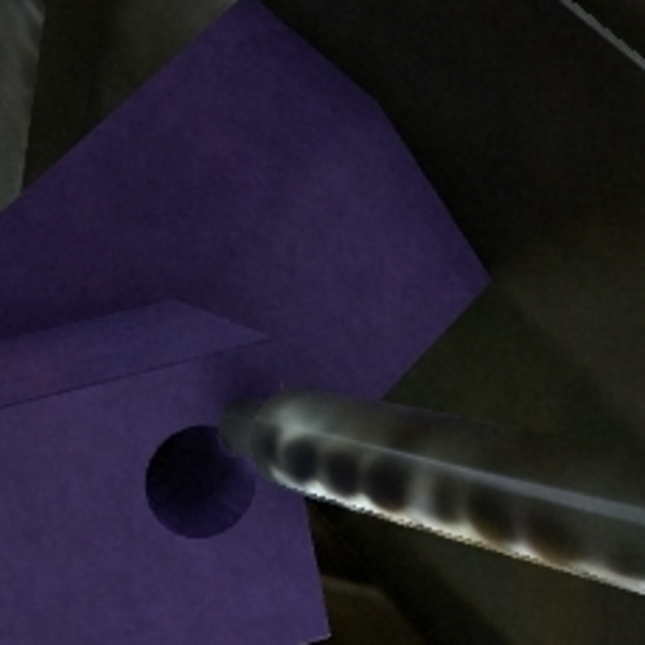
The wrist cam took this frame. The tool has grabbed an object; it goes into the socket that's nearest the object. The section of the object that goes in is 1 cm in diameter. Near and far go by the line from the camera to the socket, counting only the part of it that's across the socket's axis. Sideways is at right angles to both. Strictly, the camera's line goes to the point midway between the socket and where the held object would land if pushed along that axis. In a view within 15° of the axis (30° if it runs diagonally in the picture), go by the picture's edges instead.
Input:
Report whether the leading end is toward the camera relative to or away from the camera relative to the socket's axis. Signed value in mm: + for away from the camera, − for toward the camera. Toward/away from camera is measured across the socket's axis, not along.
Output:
0.6

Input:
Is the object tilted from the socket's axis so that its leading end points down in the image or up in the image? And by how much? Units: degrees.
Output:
down, 5 degrees

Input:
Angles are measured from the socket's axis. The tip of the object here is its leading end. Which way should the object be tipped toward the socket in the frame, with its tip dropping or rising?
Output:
rising

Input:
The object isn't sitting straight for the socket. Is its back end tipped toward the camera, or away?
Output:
Away

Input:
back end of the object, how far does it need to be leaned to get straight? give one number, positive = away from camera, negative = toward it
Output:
-3°

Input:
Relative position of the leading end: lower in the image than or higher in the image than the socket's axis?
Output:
higher

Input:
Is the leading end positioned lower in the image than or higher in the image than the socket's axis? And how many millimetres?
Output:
higher, 7.0 mm
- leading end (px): [246, 426]
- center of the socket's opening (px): [201, 481]
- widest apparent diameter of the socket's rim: 117 px
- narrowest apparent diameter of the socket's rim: 109 px
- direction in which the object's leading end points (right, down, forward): [-0.47, -0.04, 0.88]
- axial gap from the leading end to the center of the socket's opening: 1.6 mm
